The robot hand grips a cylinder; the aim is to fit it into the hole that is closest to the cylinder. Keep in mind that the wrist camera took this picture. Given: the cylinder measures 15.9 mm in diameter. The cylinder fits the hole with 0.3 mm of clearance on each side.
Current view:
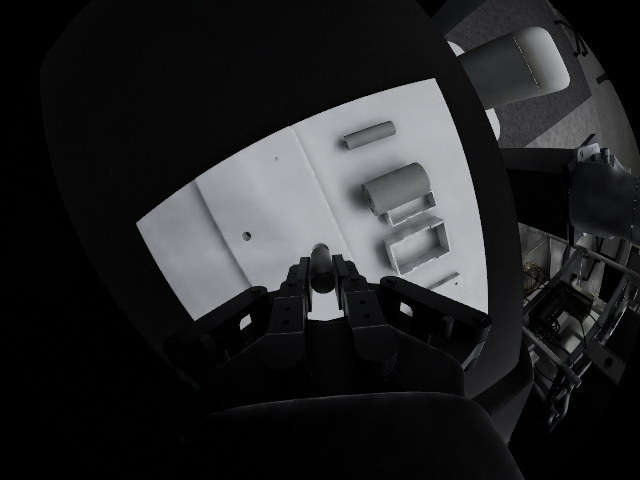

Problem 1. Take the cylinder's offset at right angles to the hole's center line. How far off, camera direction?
7.4 mm too close to the camera.
